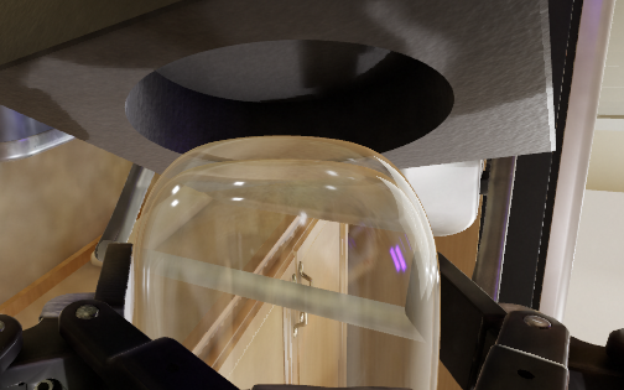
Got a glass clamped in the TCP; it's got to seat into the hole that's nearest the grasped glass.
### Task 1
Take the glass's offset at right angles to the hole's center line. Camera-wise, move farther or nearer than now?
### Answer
Nearer
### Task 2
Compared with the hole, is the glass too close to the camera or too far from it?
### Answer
Too far
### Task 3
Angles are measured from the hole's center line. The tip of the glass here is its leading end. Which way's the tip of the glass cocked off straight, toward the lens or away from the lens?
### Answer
Toward
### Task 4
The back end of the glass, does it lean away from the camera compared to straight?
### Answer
Yes
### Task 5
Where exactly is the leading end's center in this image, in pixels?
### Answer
[277, 150]
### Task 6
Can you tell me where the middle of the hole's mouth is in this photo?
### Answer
[280, 120]
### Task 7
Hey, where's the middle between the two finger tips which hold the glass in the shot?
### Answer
[266, 262]
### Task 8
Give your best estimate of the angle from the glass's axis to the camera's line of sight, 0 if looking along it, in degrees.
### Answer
80
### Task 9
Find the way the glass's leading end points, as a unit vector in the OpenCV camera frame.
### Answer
[0.03, -0.99, 0.14]
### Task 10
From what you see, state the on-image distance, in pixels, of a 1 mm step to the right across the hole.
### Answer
3.7
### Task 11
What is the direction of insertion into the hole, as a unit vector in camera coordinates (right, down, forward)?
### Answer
[0.05, -0.96, 0.28]
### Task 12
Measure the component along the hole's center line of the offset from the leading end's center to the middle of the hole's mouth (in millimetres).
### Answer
4
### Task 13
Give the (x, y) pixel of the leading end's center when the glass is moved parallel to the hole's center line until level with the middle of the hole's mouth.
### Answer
[277, 137]
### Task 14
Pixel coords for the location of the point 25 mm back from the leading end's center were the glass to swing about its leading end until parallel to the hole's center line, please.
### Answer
[278, 235]
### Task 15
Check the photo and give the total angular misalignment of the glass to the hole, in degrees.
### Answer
8
